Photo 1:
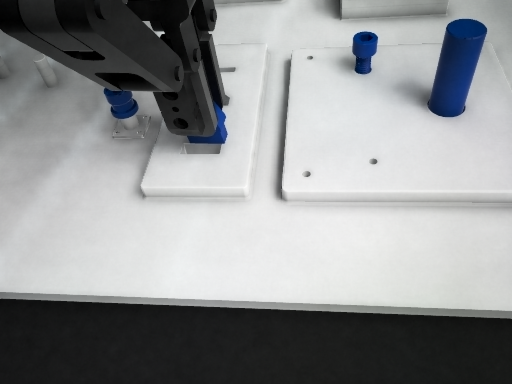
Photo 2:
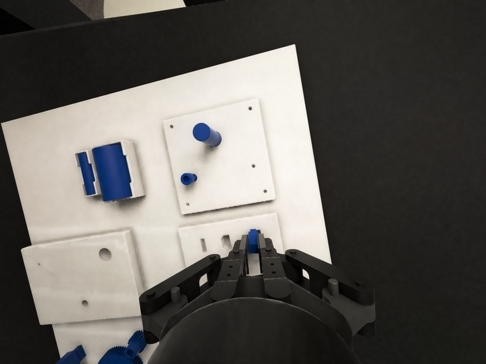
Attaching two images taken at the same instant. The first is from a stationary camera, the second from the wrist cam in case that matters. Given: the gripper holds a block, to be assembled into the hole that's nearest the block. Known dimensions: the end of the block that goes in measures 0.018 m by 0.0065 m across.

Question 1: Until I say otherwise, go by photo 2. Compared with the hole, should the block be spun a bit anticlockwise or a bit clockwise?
anticlockwise

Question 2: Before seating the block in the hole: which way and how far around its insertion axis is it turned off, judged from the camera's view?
clockwise 7°

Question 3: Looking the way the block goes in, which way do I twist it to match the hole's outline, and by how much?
Counterclockwise, 7°

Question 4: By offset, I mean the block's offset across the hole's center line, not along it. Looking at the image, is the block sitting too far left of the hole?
Yes

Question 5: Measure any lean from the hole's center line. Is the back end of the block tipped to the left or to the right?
right

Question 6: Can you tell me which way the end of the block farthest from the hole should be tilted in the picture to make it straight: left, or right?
Left

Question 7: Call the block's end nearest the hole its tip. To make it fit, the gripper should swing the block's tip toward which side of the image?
Right

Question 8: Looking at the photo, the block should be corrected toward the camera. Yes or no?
No

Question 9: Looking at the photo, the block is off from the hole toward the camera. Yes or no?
Yes

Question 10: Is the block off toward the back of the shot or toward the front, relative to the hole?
Toward the front

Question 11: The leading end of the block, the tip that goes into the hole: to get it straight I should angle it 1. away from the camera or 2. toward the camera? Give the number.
1

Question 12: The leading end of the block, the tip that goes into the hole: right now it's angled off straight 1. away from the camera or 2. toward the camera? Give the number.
2

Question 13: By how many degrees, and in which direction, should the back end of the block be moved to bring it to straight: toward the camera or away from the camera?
4°, toward the camera
